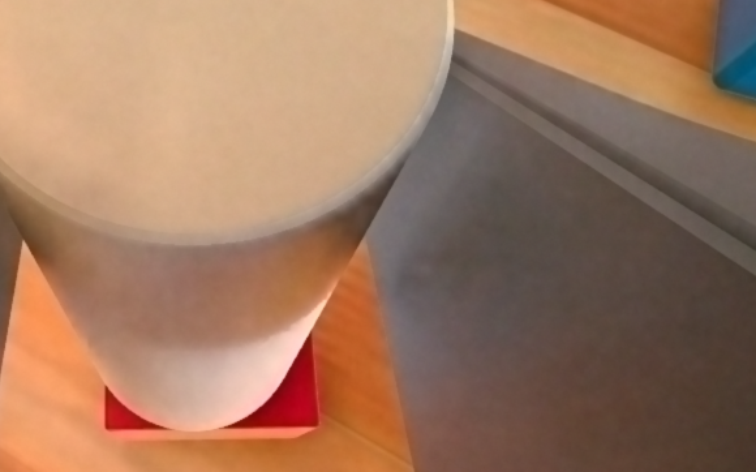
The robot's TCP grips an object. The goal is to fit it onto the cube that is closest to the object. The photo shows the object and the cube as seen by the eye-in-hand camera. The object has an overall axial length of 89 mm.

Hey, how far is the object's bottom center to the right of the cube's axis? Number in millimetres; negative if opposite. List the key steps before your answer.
Bottom at [191, 318], cube at [207, 319]
Gap along the axis ≈ 2.0 mm
Pushed straight on, it lands at [191, 320]
Its miss has a component of 16.6 px to the left
Scale that way ≈ 7.21 px/mm
Offset = 16.6 / 7.21 = 2.3 mm
Answer: -2.3
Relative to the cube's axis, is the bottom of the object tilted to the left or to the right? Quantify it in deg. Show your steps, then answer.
Bottom at [191, 318]
50 mm back along its center line: [190, 205]
If it were straight, that would be at [192, 221]
The difference has a component of 1.1 px to the left
At about 11.06 px/mm, that's 1.1 / 11.06 = 0.1 mm
Its tail end leans asin(0.1 / 50) = 0° that way
Answer: 0 degrees
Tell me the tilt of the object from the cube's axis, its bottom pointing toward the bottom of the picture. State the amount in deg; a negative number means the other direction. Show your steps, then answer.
Bottom at [191, 318]
50 mm back along its center line: [190, 205]
If it were straight, that would be at [192, 221]
The difference has a component of 16.1 px toward the top of the picture
At about 10.87 px/mm, that's 16.1 / 10.87 = 1.5 mm
Its tail end leans asin(1.5 / 50) = 2° that way, so its bottom points toward the bottom of the picture
Answer: 2
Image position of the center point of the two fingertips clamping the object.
[175, 46]
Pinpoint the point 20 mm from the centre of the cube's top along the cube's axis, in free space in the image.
[210, 290]
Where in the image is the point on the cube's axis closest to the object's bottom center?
[208, 317]
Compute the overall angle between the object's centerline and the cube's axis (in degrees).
2
